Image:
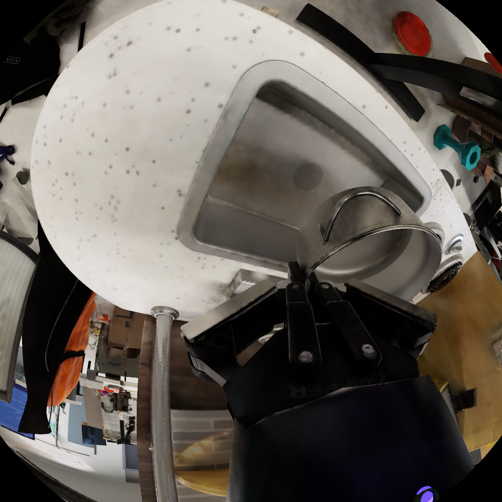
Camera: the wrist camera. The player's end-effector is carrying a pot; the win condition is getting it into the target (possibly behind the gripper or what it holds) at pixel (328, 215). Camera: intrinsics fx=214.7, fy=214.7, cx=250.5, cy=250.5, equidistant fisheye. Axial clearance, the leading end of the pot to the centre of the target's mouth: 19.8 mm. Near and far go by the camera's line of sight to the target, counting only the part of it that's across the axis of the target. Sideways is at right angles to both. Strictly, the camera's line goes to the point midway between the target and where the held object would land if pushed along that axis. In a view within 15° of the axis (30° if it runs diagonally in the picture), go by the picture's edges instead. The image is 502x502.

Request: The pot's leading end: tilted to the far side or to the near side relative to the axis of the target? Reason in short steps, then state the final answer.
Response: If it were straight, the pot would be seen about 53° from end-on
It's seen about 48° from end-on
Its rear end leans 53 - 48 = 5° to the near side, so its leading end points to the far side
So: Far side
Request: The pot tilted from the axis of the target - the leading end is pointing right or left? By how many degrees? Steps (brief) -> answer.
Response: Leading end at (353, 234)
50 mm back along its center line: (370, 275)
If it were straight, that would be at (376, 275)
The difference has a component of 5.7 px left
At about 1.16 px/mm, that's 5.7 / 1.16 = 4.9 mm
Its rear end leans asin(4.9 / 50) = 6° that way, so its leading end points right
So: 6 degrees right
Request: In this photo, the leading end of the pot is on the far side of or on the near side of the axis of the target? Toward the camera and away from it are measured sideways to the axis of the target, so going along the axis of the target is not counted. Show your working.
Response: Leading end at (353, 234), target at (328, 215)
Gap along the axis ≈ 19.8 mm
Pushed straight in, it lands at (345, 221)
Its miss has a component of 14.8 px to the far side
Scale that way ≈ 0.68 px/mm
Offset = 14.8 / 0.68 = 21.8 mm
So: Far side
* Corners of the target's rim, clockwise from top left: (268, 73), (426, 201), (345, 281), (188, 240)
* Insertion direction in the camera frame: [-0.11, -0.72, 0.68]
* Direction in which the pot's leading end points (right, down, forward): [0.02, -0.72, 0.69]
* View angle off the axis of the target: 45 degrees
